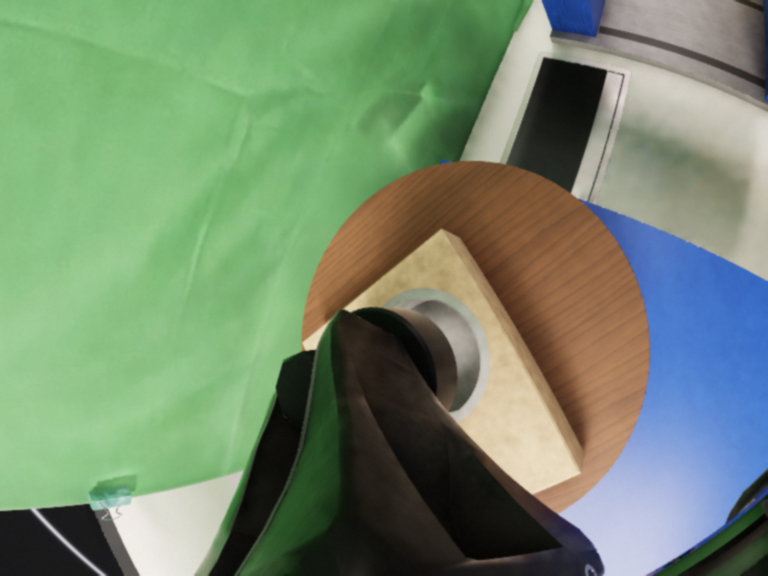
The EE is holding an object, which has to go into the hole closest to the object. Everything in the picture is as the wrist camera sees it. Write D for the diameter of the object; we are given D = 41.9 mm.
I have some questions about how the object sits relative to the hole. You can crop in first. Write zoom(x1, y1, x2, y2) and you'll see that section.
zoom(270, 220, 560, 510)
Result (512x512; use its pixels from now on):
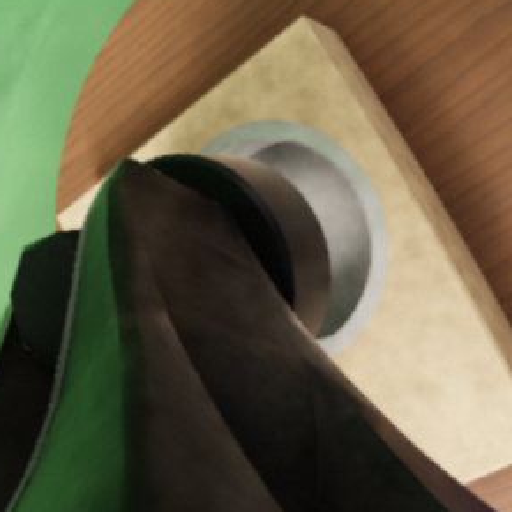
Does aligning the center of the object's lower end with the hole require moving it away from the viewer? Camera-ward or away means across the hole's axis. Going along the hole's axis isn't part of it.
no
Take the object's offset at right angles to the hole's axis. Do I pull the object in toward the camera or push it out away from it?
Pull it in toward the camera, 3 mm.
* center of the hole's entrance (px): (266, 247)
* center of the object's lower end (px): (227, 269)
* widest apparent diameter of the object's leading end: 225 px
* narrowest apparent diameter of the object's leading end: 191 px
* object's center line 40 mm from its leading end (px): (69, 304)
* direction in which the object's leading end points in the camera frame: [0.56, 0.06, 0.82]
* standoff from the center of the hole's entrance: 11 mm
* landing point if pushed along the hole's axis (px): (256, 262)
